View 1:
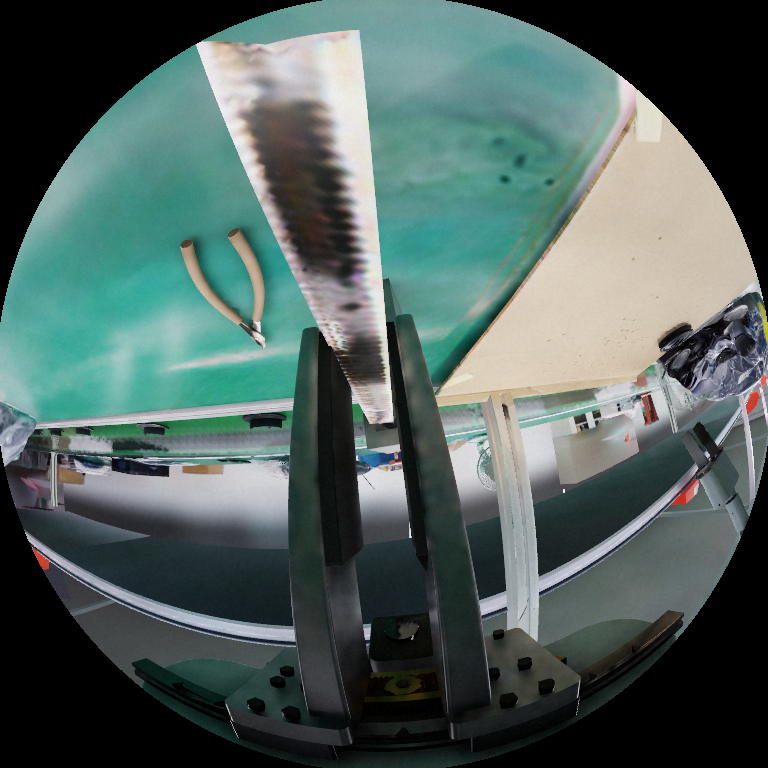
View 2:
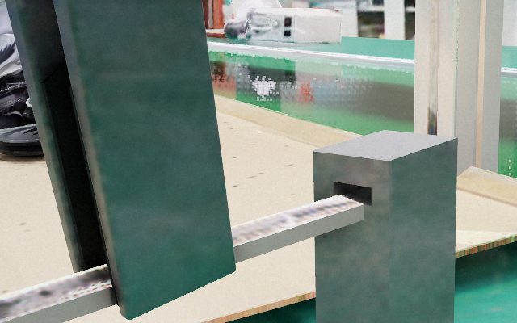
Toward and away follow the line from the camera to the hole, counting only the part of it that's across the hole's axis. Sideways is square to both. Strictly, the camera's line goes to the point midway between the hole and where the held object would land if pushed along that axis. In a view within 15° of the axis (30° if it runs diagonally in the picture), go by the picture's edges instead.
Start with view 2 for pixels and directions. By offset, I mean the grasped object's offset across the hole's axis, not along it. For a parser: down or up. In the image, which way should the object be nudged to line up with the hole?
up

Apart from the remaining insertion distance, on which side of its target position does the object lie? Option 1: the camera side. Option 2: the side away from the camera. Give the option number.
1

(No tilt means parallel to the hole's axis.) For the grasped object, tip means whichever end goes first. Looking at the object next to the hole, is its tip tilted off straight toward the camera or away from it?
Its tip is tilted off toward the camera.

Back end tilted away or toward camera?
away
